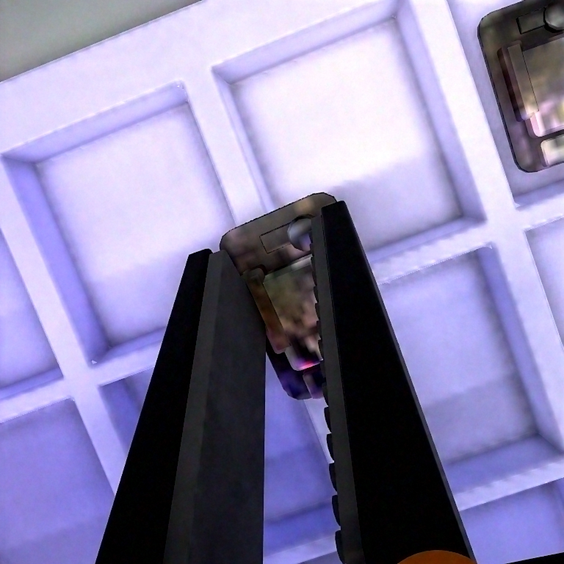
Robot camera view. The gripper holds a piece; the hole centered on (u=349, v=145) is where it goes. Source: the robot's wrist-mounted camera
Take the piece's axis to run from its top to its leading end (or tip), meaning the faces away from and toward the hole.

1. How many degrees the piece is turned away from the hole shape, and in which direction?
3° counterclockwise
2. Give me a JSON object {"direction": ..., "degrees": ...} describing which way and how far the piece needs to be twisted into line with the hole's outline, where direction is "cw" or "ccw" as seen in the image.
{"direction": "cw", "degrees": 3}
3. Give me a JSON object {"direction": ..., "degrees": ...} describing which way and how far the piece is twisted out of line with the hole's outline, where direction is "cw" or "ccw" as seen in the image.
{"direction": "ccw", "degrees": 3}
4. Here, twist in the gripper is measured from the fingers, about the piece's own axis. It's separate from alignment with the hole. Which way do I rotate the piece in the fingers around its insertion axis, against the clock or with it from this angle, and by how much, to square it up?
With the clock, 4°
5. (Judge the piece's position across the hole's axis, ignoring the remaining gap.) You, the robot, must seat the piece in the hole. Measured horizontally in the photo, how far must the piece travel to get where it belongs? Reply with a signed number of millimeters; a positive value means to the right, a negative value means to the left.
+9 mm
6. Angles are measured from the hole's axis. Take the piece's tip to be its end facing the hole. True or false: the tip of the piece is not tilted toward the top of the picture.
False
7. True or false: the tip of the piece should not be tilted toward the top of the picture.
True
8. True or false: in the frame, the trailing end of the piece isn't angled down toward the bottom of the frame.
False
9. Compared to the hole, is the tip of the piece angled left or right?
Right.
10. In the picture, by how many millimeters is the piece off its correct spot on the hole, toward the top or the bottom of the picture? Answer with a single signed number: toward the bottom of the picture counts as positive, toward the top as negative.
+33 mm
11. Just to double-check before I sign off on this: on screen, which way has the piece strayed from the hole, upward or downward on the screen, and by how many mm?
Downward, 33 mm
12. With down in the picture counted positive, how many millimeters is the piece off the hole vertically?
33 mm
